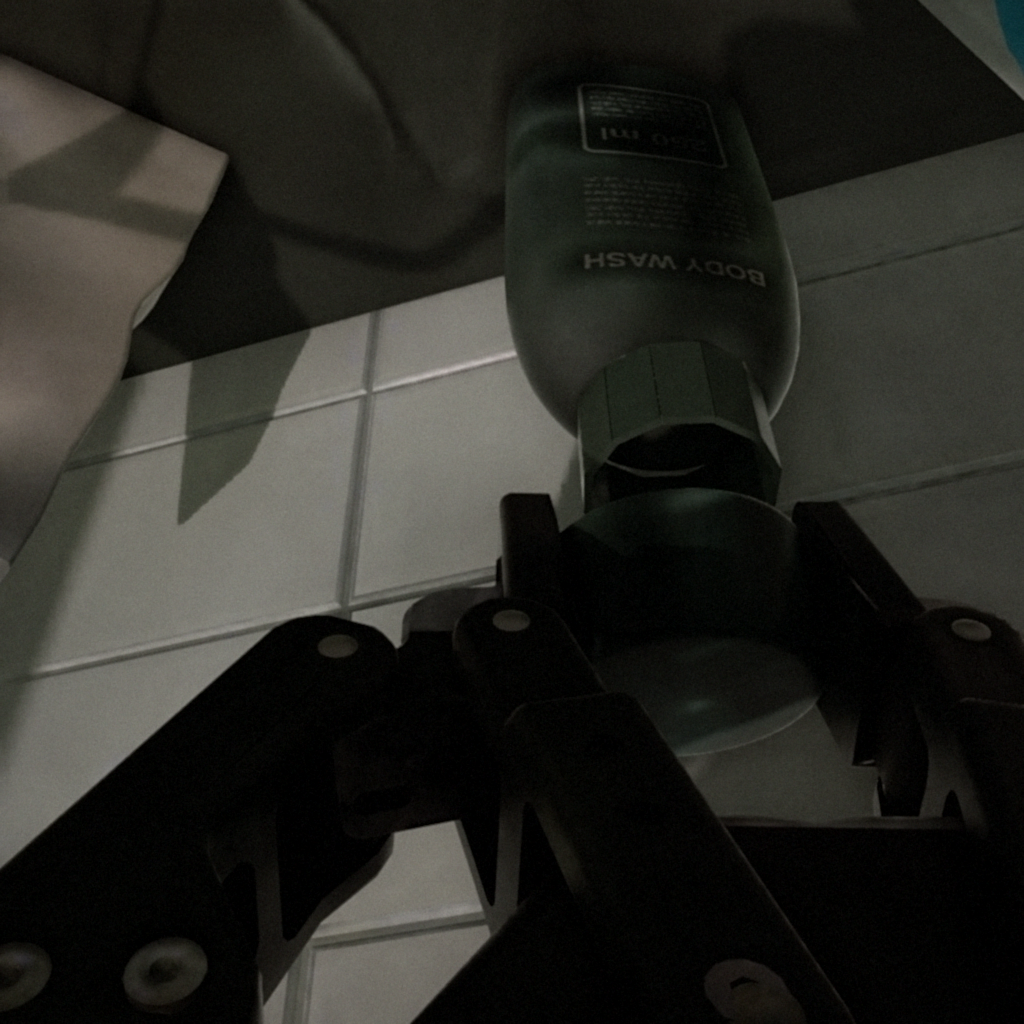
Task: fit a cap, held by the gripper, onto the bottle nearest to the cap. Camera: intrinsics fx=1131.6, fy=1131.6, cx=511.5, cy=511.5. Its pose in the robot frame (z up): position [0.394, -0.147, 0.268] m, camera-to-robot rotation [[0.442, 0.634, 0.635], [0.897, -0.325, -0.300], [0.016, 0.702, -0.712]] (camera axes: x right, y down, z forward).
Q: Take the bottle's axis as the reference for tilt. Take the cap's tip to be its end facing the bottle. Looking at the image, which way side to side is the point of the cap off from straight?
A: Right
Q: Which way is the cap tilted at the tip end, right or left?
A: Right
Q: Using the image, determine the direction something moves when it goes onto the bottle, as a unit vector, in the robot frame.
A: [0.00, 0.00, -1.00]
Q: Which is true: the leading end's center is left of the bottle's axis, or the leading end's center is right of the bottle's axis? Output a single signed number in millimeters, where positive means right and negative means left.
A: -3
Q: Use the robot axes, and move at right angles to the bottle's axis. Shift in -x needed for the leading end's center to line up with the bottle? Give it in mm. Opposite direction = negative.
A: -10
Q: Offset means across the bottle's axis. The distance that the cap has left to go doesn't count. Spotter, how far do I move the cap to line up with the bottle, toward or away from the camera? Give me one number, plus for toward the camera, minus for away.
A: -10 mm
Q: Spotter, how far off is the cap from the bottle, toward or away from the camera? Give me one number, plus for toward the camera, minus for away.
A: +10 mm
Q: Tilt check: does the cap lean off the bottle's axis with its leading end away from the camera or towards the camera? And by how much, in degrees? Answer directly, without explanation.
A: 7° towards
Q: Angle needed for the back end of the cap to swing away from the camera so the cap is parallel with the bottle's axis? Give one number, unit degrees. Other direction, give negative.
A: -7
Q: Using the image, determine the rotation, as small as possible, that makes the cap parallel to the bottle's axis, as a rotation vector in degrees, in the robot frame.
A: [-3, -6, 0]
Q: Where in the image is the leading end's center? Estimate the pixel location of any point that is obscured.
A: (672, 558)
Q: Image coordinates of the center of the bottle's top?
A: (681, 491)
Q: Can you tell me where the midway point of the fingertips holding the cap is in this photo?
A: (663, 553)
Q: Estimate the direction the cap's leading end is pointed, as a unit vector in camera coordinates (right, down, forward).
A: [-0.02, -0.78, 0.62]
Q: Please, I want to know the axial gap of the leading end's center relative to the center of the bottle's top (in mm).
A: 23
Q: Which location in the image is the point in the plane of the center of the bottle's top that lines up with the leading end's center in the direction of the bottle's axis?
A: (655, 452)
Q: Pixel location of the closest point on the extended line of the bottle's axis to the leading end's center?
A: (700, 598)
